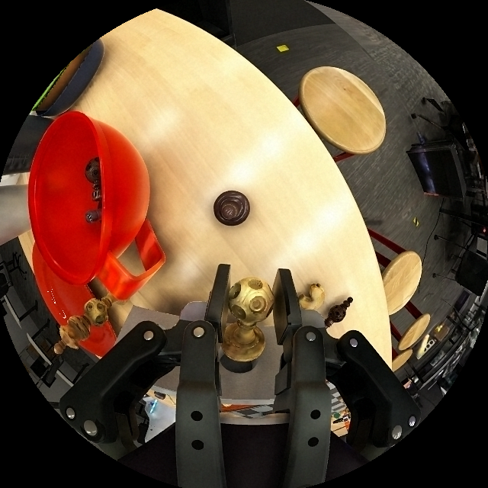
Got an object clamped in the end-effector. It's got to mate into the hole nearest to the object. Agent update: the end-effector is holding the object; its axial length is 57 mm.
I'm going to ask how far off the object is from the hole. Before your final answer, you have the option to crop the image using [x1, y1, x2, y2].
[160, 260, 300, 400]
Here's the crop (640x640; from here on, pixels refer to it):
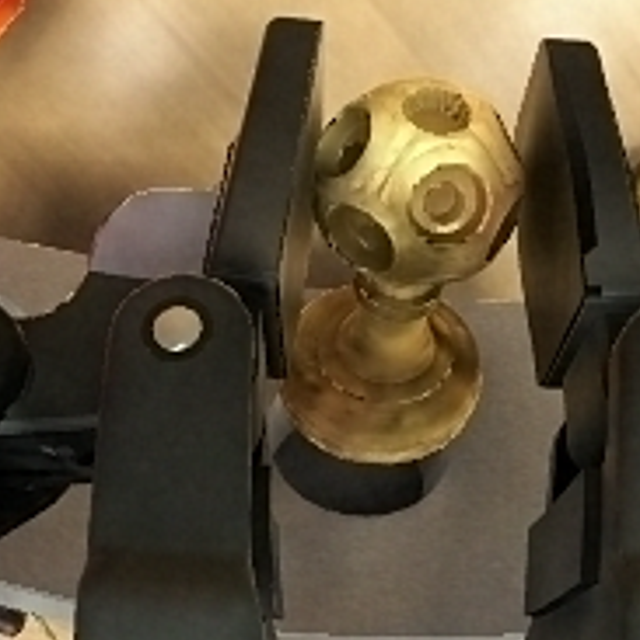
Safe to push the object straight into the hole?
No. Swing the object's rear end 3° right and 7° toward the camera, pivoting on its leading end. Then slide it straight in.
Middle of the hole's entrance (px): (362, 429)
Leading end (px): (377, 384)
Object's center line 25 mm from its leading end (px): (398, 289)
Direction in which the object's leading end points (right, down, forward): [-0.12, 0.91, 0.41]
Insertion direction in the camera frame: [-0.14, 0.84, 0.52]
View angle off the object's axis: 33°
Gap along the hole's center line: 19.6 mm
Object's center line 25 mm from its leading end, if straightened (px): (401, 309)
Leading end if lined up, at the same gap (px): (376, 386)
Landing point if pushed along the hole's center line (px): (362, 427)
